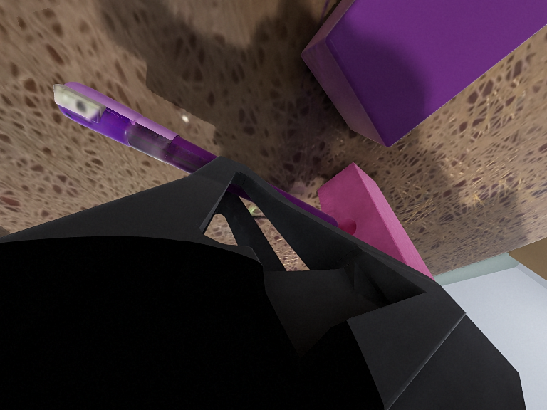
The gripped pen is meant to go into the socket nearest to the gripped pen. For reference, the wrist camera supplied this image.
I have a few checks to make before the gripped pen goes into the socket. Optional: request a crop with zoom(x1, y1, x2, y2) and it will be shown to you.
zoom(290, 190, 390, 290)
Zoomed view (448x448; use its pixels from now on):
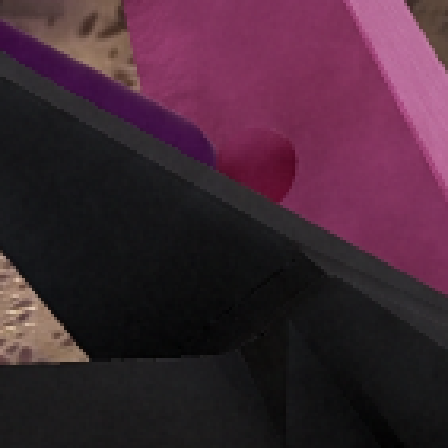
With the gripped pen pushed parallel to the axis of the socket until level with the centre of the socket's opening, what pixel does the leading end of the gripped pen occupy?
[238, 198]
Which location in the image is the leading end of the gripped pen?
[186, 169]
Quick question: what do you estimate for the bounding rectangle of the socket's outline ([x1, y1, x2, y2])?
[210, 126, 296, 217]
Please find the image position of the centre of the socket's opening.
[251, 170]
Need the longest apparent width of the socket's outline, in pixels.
96 px
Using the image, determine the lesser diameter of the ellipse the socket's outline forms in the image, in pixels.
79 px
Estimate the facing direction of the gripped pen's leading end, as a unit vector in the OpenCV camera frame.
[0.85, 0.40, 0.35]
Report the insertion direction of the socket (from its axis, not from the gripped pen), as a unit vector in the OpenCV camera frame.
[0.80, 0.43, 0.41]
